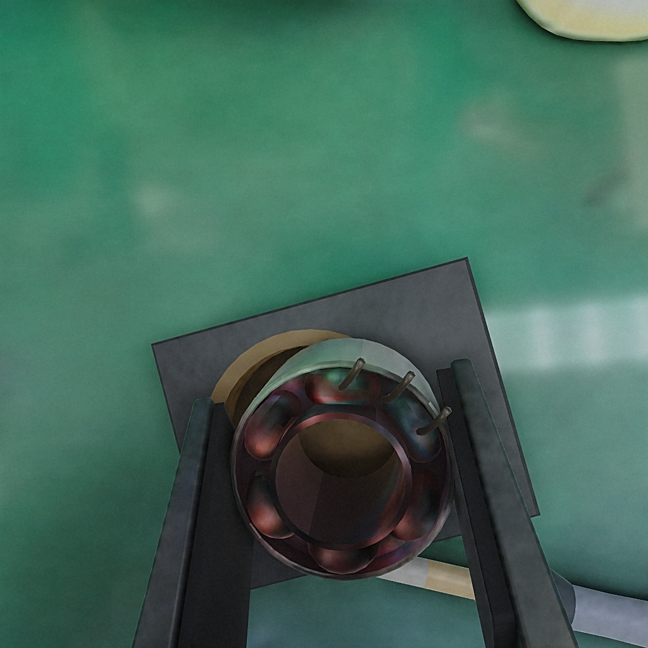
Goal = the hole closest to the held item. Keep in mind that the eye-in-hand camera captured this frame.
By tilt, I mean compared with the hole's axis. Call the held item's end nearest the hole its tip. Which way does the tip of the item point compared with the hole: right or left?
Right
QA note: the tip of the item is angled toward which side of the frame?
Right
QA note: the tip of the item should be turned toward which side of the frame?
Left
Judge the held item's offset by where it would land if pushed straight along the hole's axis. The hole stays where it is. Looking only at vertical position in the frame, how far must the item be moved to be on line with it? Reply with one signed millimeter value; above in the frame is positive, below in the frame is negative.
-4 mm
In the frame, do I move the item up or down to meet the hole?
down
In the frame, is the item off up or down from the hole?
up
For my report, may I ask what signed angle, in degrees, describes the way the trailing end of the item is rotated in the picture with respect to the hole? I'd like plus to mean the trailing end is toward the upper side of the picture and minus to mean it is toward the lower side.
-8°
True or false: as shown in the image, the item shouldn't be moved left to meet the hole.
False
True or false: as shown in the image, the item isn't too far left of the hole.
True
